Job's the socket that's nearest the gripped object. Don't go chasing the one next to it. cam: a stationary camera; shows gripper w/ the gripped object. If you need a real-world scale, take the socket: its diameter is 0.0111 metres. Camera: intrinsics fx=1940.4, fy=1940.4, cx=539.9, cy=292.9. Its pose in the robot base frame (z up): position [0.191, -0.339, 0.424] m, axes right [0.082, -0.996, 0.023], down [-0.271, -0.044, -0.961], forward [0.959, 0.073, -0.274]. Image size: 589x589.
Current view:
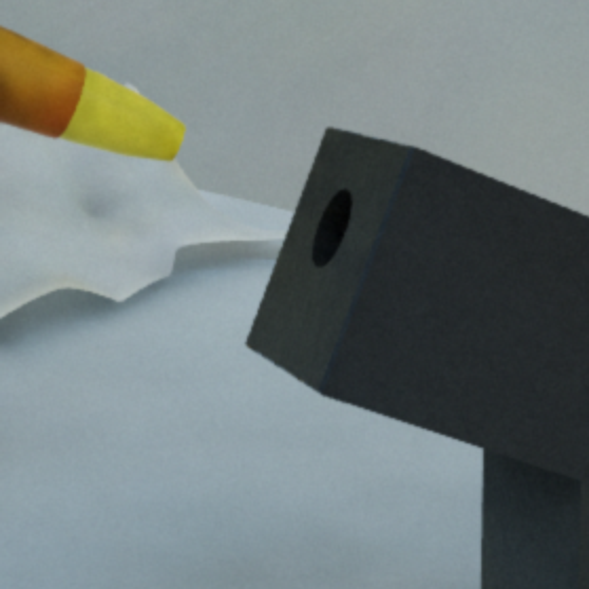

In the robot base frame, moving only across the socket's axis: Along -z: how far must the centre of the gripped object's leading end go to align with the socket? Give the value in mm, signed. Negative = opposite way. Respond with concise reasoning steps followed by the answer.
Move down in the image ≈ 3.3 mm, along [-0.28, 0.31, -0.91]
Move farther from the camera ≈ 0.3 mm, along [0.87, 0.48, -0.11]
z: 3.3 × -0.91 + 0.3 × -0.11 = -3.0 mm
=> 3.0

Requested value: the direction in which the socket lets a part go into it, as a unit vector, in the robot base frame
[0.40, -0.82, -0.41]

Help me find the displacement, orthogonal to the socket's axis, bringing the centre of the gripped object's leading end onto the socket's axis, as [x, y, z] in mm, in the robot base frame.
[-0.6, 1.2, -3.0]

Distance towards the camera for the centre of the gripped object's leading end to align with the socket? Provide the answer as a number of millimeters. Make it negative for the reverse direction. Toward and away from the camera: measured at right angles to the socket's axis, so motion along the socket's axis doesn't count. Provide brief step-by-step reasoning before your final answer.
Leading end at (180, 144), socket at (331, 228)
Gap along the axis ≈ 23.1 mm
Pushed straight in, it lands at (341, 205)
Its miss has a component of 0.8 px closer to the camera
Scale that way ≈ 2.51 px/mm
Offset = 0.8 / 2.51 = 0.3 mm
=> -0.3

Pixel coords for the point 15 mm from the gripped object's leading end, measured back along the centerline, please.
(68, 101)

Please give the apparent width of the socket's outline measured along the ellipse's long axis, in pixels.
84

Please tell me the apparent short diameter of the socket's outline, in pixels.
28

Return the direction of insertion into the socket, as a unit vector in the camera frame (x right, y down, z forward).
[0.84, 0.32, 0.43]

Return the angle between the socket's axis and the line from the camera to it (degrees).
71

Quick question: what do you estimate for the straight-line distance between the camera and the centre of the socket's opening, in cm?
25.9 cm

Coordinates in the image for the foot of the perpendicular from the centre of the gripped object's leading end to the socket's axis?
(170, 167)
